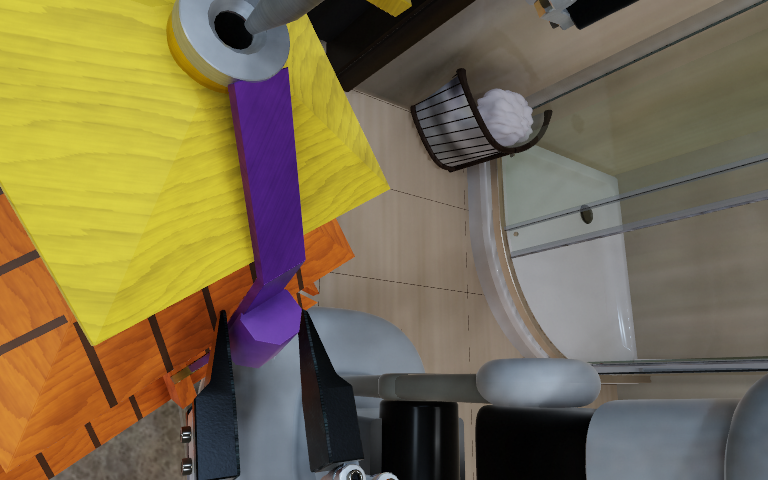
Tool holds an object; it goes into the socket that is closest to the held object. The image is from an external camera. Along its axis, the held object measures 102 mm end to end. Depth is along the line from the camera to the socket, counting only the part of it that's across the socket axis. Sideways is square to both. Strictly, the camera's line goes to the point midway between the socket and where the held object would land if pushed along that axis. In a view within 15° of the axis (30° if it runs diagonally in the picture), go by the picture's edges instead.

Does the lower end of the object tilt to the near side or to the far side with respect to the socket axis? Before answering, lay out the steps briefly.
If it were straight, the object would be seen about 40° from end-on
It's seen about 63° from end-on
Its upper end leans 63 - 40 = 23° to the far side, so its lower end points to the near side
Answer: Near side
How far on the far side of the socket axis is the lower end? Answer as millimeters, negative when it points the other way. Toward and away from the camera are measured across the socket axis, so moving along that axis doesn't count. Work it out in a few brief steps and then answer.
Lower end at [249, 28], socket at [238, 25]
Gap along the axis ≈ 3.8 mm
Pushed straight in, it lands at [243, 35]
Its miss has a component of 4.2 px to the near side
Scale that way ≈ 3.02 px/mm
Offset = 4.2 / 3.02 = 1.4 mm
Answer: -1.4
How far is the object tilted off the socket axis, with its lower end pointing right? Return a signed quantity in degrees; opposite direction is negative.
-10
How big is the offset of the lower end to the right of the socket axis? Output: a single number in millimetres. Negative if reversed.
2.5
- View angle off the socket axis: 40°
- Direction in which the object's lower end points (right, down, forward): [-0.82, 0.37, 0.44]
